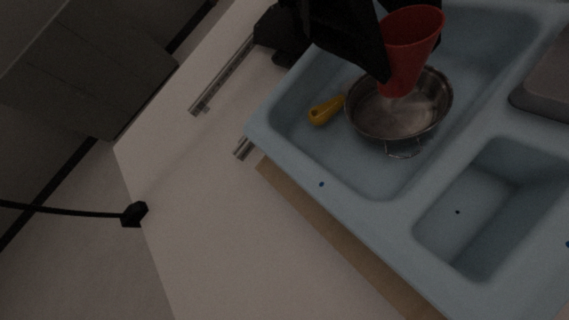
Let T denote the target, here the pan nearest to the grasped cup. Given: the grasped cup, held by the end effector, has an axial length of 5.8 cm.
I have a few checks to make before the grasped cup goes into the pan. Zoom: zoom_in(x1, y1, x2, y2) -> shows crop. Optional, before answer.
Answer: zoom_in(280, 0, 480, 200)
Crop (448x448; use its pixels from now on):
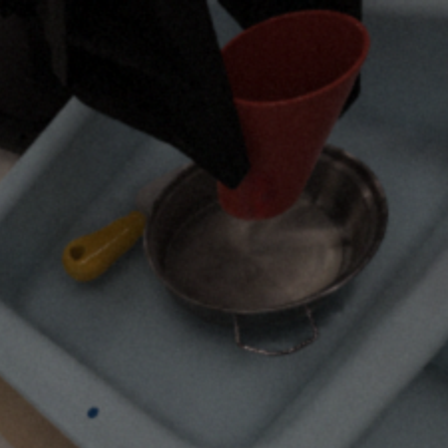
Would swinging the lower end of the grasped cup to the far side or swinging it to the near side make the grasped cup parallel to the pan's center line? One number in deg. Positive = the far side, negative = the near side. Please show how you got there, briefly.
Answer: If it were straight, the grasped cup would be seen about 40° from end-on
It's seen about 43° from end-on
Its tail end leans 43 - 40 = 3° to the far side, so its lower end points to the near side
So: 3
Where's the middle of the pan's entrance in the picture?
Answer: (251, 220)
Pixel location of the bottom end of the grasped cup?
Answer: (258, 192)
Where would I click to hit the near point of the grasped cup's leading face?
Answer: (253, 221)
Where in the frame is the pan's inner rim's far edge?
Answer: (264, 141)
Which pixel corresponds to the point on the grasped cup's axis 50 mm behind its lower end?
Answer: (279, 81)
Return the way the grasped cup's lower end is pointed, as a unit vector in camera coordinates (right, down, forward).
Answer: [0.37, 0.40, 0.84]
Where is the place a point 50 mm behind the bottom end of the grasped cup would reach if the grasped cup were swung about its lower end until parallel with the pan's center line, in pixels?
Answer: (275, 87)
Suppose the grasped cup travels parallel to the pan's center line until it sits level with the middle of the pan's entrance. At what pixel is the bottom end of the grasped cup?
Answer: (253, 223)
